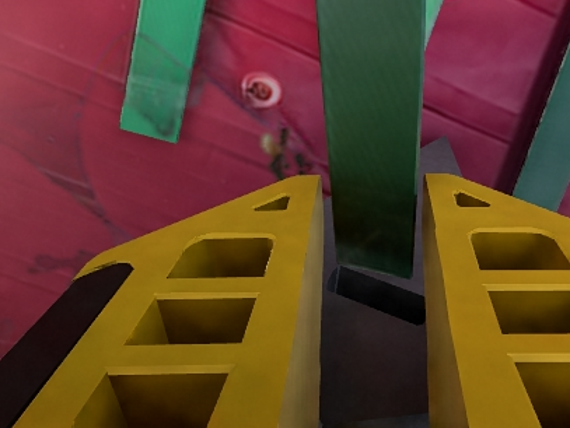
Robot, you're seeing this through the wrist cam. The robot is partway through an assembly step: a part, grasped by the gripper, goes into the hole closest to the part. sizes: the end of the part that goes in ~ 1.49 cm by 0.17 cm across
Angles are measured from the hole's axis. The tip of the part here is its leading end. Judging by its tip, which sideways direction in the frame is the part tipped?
Right
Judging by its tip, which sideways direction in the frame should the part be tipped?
Left
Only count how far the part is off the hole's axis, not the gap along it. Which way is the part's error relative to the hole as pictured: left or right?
Left
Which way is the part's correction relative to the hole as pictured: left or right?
Right
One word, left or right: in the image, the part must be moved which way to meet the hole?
right
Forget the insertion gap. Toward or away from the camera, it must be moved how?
Away from the camera
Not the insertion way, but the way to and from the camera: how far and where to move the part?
5.8 mm farther from the camera
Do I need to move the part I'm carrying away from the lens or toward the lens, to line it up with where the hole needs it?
I need to move it away from the lens.
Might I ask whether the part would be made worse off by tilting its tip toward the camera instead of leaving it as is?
No
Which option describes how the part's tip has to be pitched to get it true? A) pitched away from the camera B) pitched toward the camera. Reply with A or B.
B
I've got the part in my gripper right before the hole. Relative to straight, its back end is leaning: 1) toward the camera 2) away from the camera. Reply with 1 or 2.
1
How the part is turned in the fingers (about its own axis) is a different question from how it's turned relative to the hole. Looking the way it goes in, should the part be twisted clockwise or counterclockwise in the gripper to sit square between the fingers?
It should be twisted counterclockwise in the gripper.
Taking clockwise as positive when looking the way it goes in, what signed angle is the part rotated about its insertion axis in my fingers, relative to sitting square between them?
20°
